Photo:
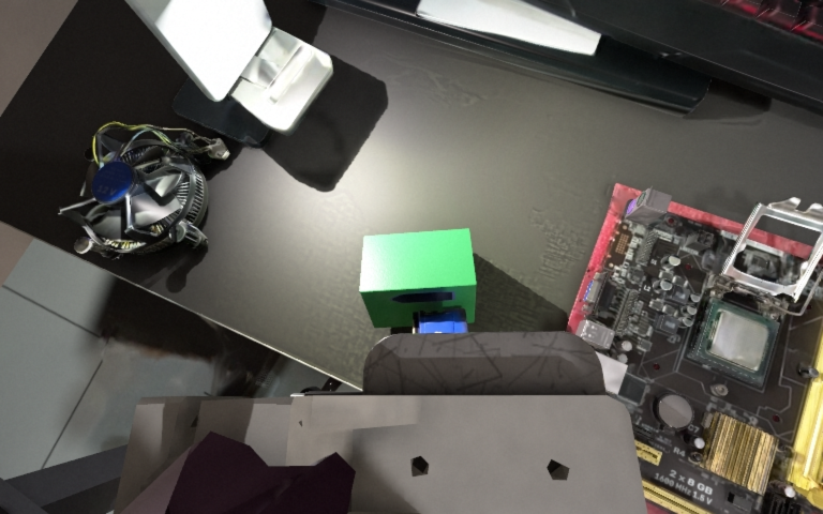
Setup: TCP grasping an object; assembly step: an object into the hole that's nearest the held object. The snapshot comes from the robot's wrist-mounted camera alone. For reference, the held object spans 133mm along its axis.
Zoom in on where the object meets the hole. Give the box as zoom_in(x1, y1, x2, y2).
zoom_in(330, 240, 500, 410)
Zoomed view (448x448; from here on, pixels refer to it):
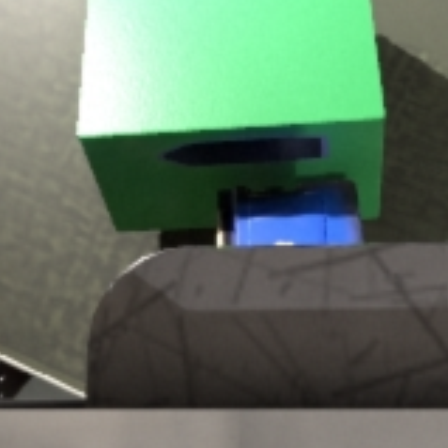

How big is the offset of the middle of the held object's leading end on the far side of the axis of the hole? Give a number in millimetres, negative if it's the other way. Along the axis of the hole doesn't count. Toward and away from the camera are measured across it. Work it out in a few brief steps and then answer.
Leading end at (285, 188), hole at (242, 151)
Gap along the axis ≈ 3.1 mm
Pushed straight in, it lands at (285, 176)
Its miss has a component of 26.7 px away from the camera
Scale that way ≈ 2.11 px/mm
Offset = 26.7 / 2.11 = 12.7 mm
So: +12.7

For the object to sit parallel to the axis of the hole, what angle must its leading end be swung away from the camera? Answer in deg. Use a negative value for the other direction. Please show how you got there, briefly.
If it were straight, the object would be seen about 61° from end-on
It's seen about 47° from end-on
Its tail end leans 61 - 47 = 14° toward the camera, so its leading end points away from the camera
So: -14

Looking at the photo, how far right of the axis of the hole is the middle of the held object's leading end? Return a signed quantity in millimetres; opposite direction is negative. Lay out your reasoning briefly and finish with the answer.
Leading end at (285, 188), hole at (242, 151)
Gap along the axis ≈ 3.1 mm
Pushed straight in, it lands at (285, 176)
Its miss has a component of 41.8 px right
Scale that way ≈ 4.21 px/mm
Offset = 41.8 / 4.21 = 9.9 mm
So: +9.9

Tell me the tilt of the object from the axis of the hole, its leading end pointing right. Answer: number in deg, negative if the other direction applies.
0

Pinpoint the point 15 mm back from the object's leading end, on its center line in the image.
(288, 236)

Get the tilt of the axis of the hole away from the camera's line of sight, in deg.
59°

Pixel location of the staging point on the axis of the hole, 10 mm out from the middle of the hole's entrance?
(243, 190)

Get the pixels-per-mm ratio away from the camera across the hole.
2.2
